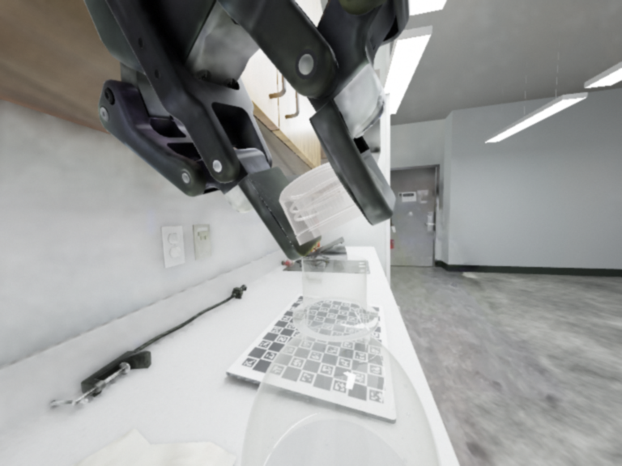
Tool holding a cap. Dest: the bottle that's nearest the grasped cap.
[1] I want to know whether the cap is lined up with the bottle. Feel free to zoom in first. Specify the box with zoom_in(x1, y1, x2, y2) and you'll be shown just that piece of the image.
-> zoom_in(200, 110, 430, 340)
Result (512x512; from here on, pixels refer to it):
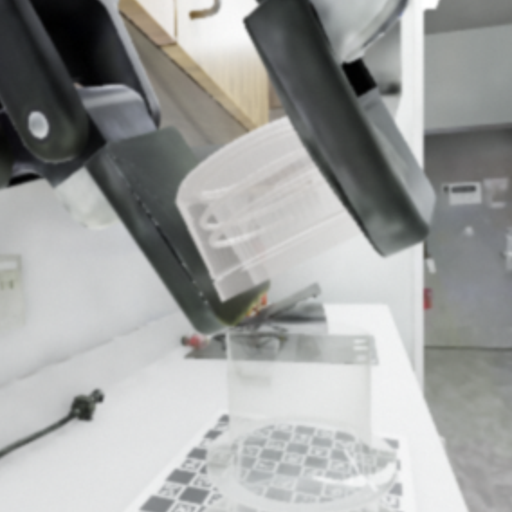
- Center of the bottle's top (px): (299,443)
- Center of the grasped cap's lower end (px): (305,261)
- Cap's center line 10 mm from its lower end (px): (278,208)
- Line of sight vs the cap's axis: 90 deg
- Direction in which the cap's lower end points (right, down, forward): [0.44, 0.90, -0.03]
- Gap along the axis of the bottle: 30.4 mm
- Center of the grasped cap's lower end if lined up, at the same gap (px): (295,262)
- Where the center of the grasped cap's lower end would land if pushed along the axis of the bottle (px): (308,436)

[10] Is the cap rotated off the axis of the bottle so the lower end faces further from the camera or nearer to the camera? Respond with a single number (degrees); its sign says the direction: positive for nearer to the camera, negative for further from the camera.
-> 3

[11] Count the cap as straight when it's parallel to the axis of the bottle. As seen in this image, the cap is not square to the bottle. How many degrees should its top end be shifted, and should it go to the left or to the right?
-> 25 degrees, to the right

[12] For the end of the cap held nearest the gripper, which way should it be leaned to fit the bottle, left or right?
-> right

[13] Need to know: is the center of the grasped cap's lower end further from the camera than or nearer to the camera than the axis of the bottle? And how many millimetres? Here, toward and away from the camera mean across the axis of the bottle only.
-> 2.9 mm further

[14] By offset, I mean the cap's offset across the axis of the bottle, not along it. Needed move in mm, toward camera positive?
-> 2.9 mm
